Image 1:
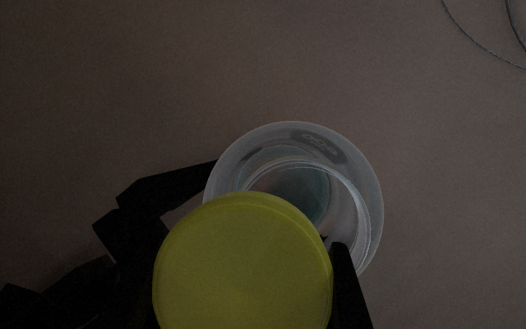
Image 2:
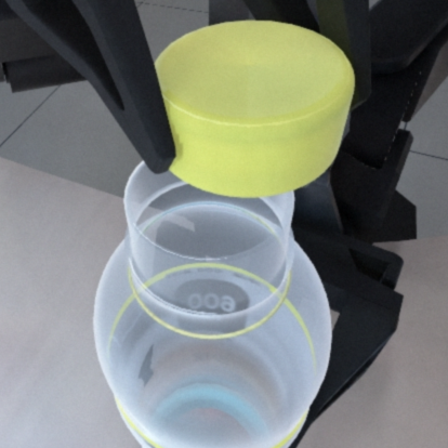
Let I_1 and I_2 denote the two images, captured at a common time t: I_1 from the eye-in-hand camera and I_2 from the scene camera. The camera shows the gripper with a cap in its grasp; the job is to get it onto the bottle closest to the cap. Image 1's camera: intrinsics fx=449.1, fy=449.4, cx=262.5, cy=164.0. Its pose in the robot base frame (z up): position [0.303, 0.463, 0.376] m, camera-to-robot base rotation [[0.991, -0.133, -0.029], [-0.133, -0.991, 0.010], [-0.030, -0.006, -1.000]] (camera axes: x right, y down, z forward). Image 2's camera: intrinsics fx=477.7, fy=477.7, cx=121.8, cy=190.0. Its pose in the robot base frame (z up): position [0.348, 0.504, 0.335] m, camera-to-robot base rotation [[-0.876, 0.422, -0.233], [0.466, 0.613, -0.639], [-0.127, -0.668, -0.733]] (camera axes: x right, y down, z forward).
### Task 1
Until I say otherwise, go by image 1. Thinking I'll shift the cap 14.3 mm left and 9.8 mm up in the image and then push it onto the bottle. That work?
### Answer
No. That move goes the wrong way. Shift the cap 14.3 mm right and 9.8 mm up in the image. Then push it straight on.
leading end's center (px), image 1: (247, 270)
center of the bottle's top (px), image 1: (301, 230)
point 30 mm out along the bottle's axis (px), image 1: (310, 251)
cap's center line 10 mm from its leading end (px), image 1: (244, 280)
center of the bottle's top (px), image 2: (206, 192)
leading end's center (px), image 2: (242, 133)
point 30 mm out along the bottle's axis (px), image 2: (207, 78)
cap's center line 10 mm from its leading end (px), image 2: (245, 98)
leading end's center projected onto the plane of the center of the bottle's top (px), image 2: (241, 145)
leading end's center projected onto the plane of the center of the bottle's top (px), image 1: (248, 267)
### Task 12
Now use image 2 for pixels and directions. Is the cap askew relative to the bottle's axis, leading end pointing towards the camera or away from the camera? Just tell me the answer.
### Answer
towards
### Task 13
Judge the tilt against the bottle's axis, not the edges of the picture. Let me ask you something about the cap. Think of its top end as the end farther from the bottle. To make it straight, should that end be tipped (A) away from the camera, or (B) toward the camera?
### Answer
B
